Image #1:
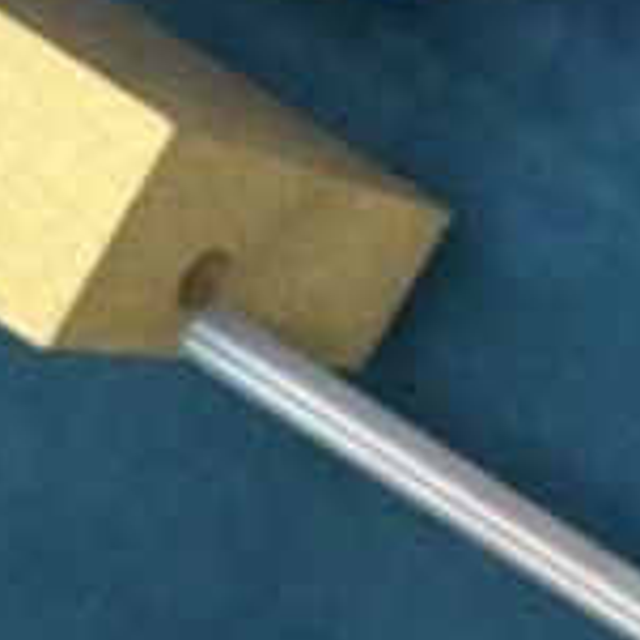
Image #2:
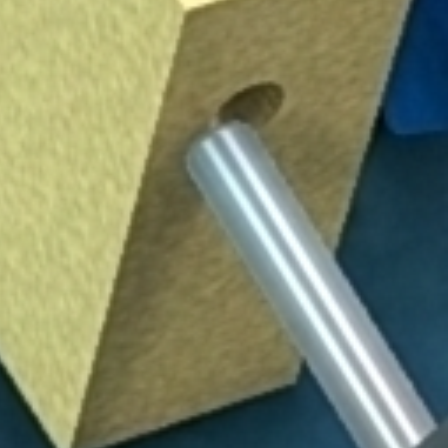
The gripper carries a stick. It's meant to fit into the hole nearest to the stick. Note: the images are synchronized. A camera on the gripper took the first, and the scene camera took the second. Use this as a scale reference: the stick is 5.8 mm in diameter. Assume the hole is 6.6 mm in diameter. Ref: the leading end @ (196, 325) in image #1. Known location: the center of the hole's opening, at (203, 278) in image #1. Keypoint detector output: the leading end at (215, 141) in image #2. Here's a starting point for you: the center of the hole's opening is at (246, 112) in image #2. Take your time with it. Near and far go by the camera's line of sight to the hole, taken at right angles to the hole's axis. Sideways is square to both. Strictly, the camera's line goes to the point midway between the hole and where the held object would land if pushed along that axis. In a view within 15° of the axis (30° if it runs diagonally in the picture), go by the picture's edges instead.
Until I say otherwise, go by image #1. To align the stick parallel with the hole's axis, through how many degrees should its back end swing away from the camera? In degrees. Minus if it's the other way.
-3.0
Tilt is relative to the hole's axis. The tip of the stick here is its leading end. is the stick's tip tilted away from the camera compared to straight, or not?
no
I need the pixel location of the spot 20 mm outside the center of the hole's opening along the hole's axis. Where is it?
(378, 391)
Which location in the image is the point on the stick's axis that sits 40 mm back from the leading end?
(555, 554)
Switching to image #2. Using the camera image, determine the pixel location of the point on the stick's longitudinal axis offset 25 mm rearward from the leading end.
(370, 391)
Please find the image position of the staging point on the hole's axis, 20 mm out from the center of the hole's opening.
(374, 301)
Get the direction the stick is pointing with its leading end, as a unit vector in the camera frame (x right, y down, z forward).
[-0.43, -0.76, 0.50]
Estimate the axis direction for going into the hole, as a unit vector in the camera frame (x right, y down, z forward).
[-0.44, -0.72, 0.54]
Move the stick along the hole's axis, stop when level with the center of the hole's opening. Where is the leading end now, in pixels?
(203, 122)
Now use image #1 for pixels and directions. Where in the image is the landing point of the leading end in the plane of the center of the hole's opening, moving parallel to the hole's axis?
(179, 314)
